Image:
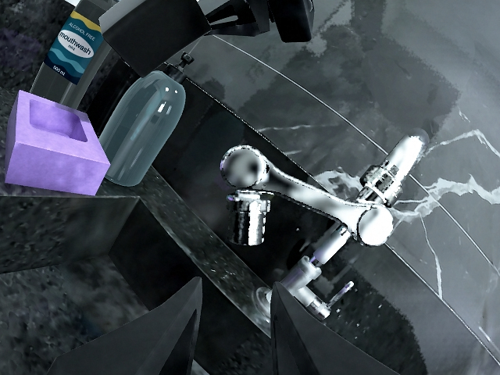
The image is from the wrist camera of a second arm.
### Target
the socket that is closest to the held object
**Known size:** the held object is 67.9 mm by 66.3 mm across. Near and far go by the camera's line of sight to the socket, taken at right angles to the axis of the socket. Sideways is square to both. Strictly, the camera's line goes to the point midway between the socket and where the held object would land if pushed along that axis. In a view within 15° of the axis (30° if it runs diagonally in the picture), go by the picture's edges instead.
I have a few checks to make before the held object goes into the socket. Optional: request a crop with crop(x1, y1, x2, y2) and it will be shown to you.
crop(0, 0, 220, 220)
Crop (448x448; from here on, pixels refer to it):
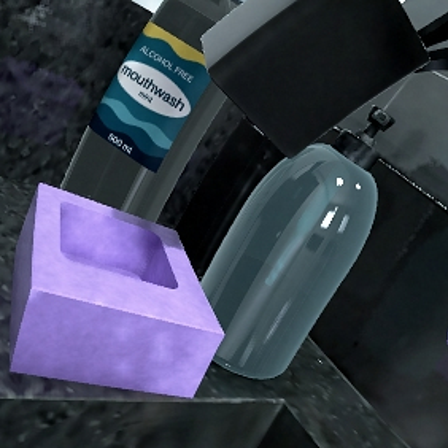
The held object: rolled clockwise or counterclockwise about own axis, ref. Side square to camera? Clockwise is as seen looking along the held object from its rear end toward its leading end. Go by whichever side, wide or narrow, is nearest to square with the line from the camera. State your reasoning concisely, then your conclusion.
Across its leading end, its midline runs from (202,52) to (280,135)
Square to the camera, that would run from (204,48) to (282,143)
So it's rolled about 23° counterclockwise
Final answer: Counterclockwise
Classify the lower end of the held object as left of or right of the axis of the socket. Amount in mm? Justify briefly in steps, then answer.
Leading end at (243,95), socket at (115,243)
Gap along the axis ≈ 97.3 mm
Pushed straight in, it lands at (151,254)
Its miss has a component of 36.7 px right
Scale that way ≈ 1.72 px/mm
Offset = 36.7 / 1.72 = 21.3 mm
Final answer: Right, 21.3 mm
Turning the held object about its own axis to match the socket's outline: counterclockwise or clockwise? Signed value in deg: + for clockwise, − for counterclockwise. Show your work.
Across its leading end, its midline runs from (202,52) to (280,135)
Matched to the socket, that would run from (202,52) to (280,135)
So it's rolled about 0°
Final answer: 0
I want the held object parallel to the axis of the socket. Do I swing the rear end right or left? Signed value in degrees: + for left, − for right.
17
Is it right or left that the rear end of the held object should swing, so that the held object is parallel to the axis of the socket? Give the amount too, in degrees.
Left, 17°
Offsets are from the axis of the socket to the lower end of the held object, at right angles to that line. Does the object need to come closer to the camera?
Yes.
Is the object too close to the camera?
No.
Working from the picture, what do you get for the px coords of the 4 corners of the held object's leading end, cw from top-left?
(199,33), (270,110), (293,165), (207,75)
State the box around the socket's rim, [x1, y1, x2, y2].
[60, 199, 181, 291]
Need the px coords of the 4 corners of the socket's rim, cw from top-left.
(60,199), (158,233), (181,291), (60,257)
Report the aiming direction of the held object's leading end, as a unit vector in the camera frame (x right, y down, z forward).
[-0.82, 0.57, 0.07]
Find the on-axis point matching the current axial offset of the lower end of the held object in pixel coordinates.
(209,75)
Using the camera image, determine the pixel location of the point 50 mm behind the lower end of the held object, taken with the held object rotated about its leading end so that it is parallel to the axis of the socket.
(304,16)
